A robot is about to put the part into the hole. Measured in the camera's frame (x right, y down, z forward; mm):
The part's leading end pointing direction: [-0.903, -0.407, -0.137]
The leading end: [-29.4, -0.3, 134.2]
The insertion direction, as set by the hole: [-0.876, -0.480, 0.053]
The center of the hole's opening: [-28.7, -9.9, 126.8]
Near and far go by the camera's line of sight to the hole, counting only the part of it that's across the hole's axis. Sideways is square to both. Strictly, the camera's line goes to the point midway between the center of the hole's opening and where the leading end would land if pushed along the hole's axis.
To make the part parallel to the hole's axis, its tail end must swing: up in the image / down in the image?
Down
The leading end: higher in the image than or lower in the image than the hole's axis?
Lower
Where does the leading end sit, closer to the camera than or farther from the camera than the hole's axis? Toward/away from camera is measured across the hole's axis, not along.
Farther
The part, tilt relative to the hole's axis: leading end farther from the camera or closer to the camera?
Closer
